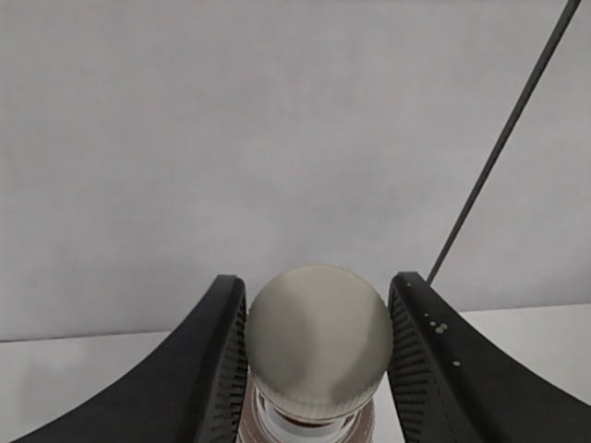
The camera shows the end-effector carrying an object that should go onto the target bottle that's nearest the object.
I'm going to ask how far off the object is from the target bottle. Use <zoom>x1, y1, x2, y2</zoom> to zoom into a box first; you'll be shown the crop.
<zoom>170, 173, 440, 443</zoom>
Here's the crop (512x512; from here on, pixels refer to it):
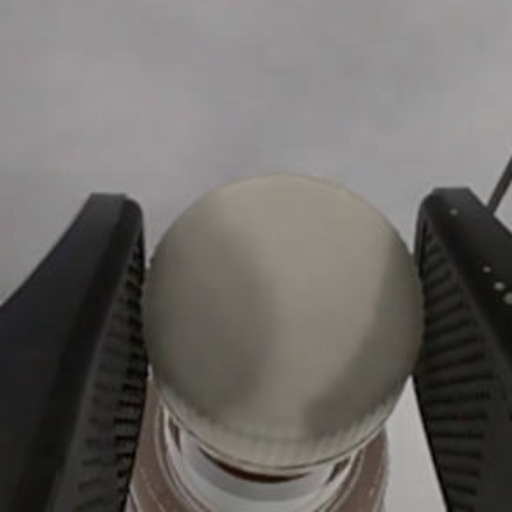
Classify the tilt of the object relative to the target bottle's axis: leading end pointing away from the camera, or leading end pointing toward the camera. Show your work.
If it were straight, the object would be seen about 20° from end-on
It's seen about 18° from end-on
Its back end leans 20 - 18 = 2° toward the camera, so its leading end points away from the camera
Answer: Away
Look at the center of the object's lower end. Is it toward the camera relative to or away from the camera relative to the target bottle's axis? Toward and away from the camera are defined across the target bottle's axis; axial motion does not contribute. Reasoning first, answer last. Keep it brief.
Leading end at (278,339), target bottle at (267,392)
Gap along the axis ≈ 3.3 mm
Pushed straight on, it lands at (277,348)
Its miss has a component of 45.6 px away from the camera
Scale that way ≈ 7.95 px/mm
Offset = 45.6 / 7.95 = 5.7 mm
Answer: Away
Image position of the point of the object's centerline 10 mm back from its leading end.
(281,311)
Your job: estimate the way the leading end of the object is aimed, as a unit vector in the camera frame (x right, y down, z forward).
[0.00, 0.52, 0.86]
